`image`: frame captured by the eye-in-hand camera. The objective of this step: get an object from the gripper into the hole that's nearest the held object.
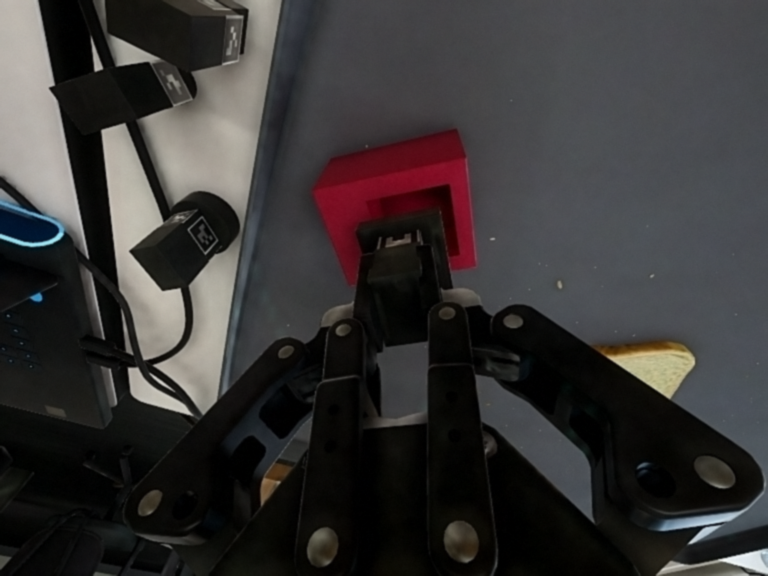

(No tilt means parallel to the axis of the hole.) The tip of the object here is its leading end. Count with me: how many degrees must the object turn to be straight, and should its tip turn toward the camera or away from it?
10 degrees, toward the camera.
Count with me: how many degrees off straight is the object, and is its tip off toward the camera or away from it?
10 degrees, away from the camera.
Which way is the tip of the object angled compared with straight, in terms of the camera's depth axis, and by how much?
Away from the camera, 10°
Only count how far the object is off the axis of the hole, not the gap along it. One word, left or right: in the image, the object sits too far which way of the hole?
left
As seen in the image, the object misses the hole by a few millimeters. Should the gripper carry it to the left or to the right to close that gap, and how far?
To the right, 3.9 mm
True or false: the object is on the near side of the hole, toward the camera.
False
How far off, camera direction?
8.9 mm too far from the camera.
